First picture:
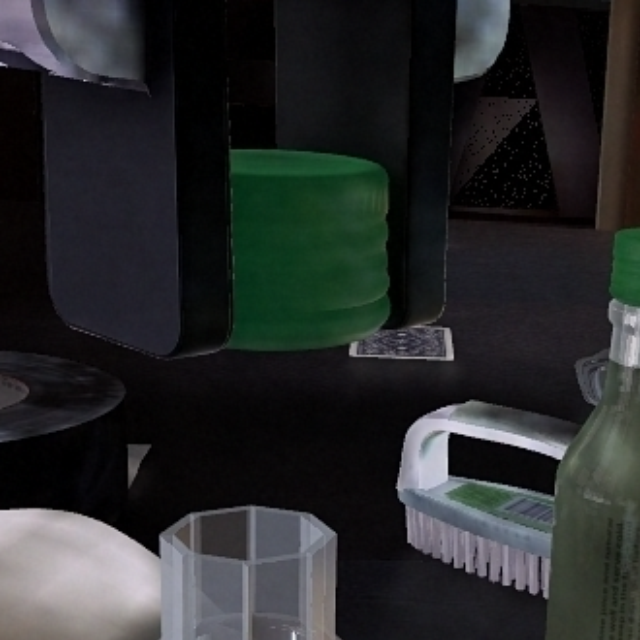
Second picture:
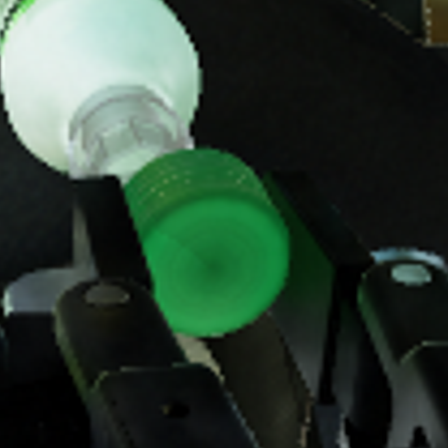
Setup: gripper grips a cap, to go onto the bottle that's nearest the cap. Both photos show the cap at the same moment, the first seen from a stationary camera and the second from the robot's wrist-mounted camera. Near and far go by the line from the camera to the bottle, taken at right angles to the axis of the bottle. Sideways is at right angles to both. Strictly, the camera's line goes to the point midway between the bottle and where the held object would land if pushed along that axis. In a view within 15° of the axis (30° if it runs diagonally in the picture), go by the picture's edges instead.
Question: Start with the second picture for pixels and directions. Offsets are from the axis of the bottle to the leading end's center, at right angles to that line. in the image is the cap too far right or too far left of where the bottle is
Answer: too far right
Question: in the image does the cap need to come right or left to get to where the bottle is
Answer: left
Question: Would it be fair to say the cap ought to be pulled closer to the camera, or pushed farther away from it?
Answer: pushed
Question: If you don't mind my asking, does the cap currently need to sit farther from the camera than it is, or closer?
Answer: farther
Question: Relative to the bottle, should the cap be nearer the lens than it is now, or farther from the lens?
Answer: Farther
